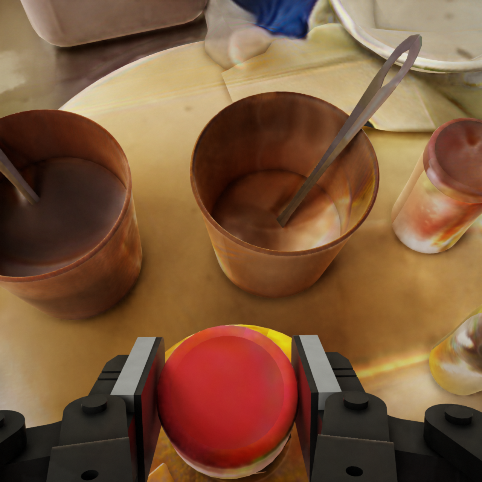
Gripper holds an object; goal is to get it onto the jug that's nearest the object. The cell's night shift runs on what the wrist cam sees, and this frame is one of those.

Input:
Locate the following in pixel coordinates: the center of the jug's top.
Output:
(240, 421)
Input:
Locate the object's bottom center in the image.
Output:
(229, 410)
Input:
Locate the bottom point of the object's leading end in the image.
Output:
(228, 479)
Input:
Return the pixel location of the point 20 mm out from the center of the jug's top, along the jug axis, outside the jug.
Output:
(241, 413)
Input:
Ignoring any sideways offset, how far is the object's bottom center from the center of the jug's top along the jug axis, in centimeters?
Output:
Hard to tell from nearly end-on: roughly 0.00 to 1.00 cm. A look from the side would help.
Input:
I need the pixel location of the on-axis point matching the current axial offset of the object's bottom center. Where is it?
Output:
(241, 418)
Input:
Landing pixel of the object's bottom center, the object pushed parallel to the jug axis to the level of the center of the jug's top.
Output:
(229, 413)
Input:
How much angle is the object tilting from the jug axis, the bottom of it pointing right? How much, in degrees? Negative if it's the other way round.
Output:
0.3
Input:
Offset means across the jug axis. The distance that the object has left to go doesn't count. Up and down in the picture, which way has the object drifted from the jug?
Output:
Up
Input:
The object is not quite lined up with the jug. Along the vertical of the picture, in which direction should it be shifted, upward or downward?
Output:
Downward
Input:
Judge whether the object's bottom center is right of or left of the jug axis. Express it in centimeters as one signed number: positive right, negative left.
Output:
-0.34
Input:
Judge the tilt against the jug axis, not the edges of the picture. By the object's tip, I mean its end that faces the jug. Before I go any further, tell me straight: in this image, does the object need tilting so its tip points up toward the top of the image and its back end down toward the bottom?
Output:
Yes
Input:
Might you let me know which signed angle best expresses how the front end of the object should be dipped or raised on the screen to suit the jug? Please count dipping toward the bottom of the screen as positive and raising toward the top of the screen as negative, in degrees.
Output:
-5.6°
